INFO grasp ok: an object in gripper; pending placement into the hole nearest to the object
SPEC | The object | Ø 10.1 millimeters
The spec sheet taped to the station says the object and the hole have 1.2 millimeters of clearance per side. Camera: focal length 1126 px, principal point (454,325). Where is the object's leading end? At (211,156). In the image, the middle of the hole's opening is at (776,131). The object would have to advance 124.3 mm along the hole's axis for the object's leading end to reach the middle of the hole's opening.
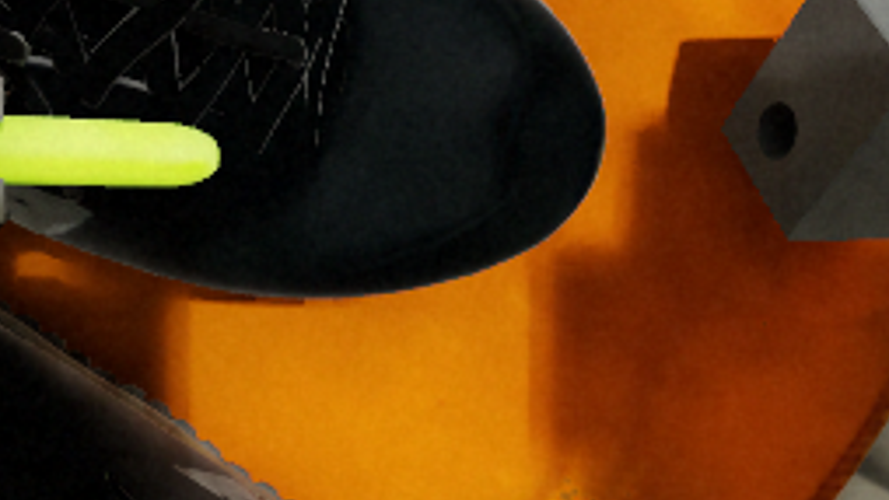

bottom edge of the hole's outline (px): (774,160)
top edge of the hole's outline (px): (778,101)
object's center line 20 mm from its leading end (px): (92,151)
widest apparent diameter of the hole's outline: 58 px
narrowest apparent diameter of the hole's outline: 39 px
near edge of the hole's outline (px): (797,131)
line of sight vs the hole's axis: 49°
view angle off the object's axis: 62°
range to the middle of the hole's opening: 25.6 cm
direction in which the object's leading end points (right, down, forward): [0.77, -0.06, 0.64]
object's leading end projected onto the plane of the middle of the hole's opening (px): (797,168)
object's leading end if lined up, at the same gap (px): (200,109)
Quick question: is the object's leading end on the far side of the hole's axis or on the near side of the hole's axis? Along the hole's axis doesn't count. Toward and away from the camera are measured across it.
near side
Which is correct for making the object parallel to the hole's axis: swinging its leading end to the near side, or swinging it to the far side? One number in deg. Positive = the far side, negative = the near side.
-15
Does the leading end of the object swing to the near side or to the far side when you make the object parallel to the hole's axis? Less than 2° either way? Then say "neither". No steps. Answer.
near side
